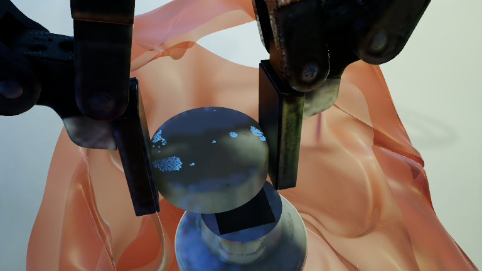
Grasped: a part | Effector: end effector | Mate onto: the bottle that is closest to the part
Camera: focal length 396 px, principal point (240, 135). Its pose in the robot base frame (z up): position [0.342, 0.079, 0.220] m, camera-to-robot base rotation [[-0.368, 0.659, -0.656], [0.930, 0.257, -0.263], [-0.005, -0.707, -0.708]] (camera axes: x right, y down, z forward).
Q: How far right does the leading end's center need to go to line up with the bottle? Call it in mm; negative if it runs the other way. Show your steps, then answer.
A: Leading end at (210, 166), bottle at (241, 204)
Gap along the axis ≈ 19.9 mm
Pushed straight on, it lands at (214, 200)
Its miss has a component of 26.9 px left
Scale that way ≈ 2.64 px/mm
Offset = 26.9 / 2.64 = 10.2 mm
=> 10.2
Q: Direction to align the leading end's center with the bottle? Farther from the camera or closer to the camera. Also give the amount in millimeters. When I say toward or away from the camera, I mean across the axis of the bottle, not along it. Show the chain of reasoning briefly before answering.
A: Leading end at (210, 166), bottle at (241, 204)
Gap along the axis ≈ 19.9 mm
Pushed straight on, it lands at (214, 200)
Its miss has a component of 5.8 px farther from the camera
Scale that way ≈ 2.18 px/mm
Offset = 5.8 / 2.18 = 2.7 mm
=> Closer, 2.7 mm
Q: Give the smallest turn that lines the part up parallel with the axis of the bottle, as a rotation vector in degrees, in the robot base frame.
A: [-1, 2, 0]
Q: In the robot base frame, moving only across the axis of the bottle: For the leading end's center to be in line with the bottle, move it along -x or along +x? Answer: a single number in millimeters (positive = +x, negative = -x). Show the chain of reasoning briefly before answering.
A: Move right ≈ 10.2 mm, along [-0.43, 0.90, 0.00]
Move farther from the camera ≈ -2.6 mm, along [-0.90, -0.43, 0.00]
x: 10.2 × -0.43 + -2.6 × -0.9 = -2.0 mm
=> -2.0
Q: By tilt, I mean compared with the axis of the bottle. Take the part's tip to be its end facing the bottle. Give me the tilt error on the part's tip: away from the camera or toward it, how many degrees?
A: Toward the camera, 2°
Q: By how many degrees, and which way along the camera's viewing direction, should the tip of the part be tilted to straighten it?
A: 2° away from the camera
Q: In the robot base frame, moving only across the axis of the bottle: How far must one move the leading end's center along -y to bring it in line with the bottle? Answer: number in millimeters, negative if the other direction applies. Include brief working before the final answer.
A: Move right ≈ 10.2 mm, along [-0.43, 0.90, 0.00]
Move farther from the camera ≈ -2.6 mm, along [-0.90, -0.43, 0.00]
y: 10.2 × 0.9 + -2.6 × -0.43 = 10.3 mm
=> -10.3
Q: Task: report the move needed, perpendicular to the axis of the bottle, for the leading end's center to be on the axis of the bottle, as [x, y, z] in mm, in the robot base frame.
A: [-2.0, 10.3, 0.0]
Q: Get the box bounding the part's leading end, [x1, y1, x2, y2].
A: [153, 128, 268, 213]
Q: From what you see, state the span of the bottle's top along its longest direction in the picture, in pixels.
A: 83 px
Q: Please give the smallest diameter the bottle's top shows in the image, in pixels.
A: 68 px
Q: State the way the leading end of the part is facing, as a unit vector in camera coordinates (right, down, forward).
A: [0.00, 0.73, 0.68]
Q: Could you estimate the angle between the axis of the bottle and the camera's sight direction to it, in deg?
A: 35 deg
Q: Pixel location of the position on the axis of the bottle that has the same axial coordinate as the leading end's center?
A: (240, 170)
